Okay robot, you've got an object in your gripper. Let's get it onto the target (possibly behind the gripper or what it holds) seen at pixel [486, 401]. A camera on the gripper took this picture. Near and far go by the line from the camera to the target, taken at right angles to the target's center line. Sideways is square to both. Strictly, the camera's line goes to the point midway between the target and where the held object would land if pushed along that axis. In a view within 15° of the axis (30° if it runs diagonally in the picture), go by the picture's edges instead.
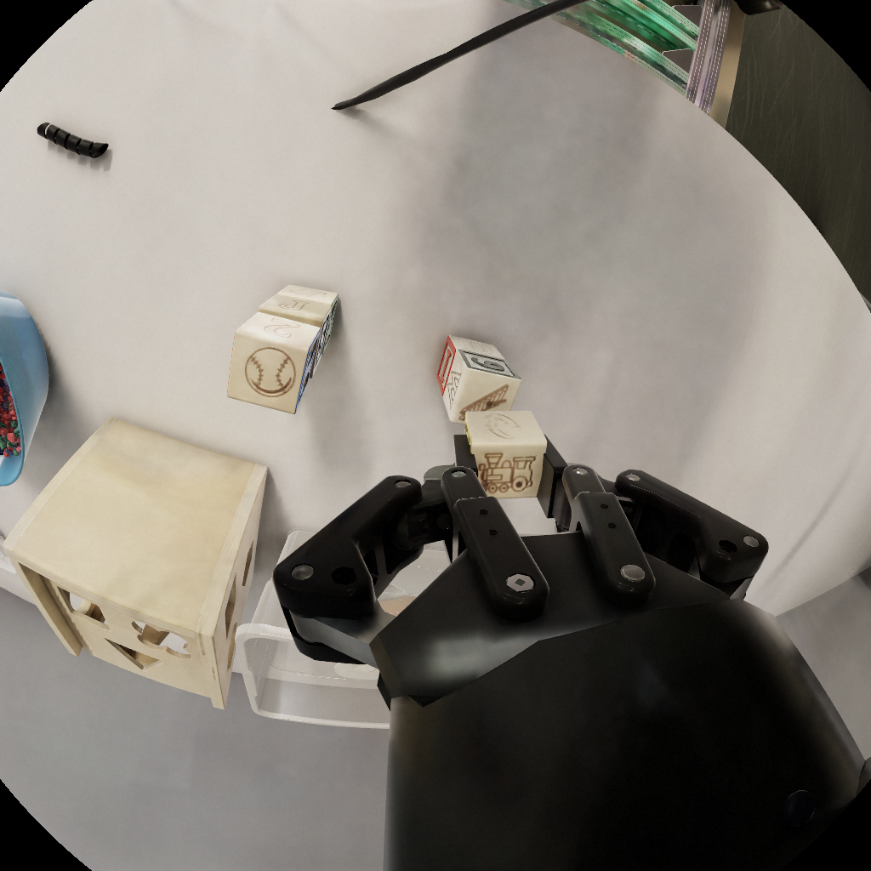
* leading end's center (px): (496, 437)
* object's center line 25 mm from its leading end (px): (505, 467)
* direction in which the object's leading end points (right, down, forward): [-0.02, -0.49, 0.87]
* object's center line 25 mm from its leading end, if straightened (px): (511, 469)

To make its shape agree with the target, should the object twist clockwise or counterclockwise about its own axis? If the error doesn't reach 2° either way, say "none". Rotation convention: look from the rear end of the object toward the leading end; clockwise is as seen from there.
clockwise

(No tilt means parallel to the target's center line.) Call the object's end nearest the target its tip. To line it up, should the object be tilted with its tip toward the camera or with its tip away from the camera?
Tilt it 5.3° with its tip toward the camera.

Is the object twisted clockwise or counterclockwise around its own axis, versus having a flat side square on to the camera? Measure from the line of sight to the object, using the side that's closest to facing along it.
clockwise

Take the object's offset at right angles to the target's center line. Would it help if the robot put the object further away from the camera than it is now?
No

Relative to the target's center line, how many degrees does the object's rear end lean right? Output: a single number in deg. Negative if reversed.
-4.1
